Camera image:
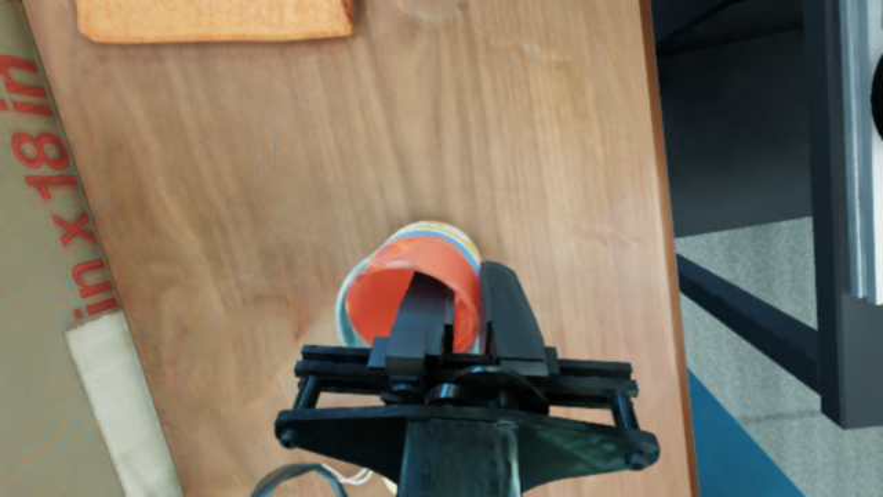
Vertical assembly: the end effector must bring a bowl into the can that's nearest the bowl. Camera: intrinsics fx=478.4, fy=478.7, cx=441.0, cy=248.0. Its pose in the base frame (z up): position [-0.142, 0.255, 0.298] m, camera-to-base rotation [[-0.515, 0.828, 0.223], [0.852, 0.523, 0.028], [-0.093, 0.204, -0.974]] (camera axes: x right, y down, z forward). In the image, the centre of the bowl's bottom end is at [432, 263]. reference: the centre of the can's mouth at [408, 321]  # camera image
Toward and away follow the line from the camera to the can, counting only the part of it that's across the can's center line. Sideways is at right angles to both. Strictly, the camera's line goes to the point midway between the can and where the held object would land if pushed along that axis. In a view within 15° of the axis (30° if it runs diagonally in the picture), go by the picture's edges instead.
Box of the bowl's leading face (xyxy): [397, 232, 468, 291]
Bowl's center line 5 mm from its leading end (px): [429, 271]
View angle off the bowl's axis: 40°
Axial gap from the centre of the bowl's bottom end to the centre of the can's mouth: 7.9 mm
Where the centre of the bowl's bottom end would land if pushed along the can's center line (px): [434, 258]

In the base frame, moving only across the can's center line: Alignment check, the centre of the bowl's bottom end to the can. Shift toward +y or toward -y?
+y

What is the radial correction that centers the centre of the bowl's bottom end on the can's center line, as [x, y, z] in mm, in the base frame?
[29.0, 4.9, 0.0]

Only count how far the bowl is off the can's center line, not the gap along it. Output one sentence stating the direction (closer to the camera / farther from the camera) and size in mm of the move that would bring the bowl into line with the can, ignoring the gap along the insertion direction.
Move it 29.4 mm farther from the camera.

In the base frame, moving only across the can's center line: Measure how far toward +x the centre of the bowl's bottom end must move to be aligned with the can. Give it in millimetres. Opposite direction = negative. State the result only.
29.0

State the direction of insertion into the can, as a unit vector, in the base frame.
[0.00, 0.00, -1.00]

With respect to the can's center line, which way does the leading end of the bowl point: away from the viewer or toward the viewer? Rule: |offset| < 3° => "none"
Toward
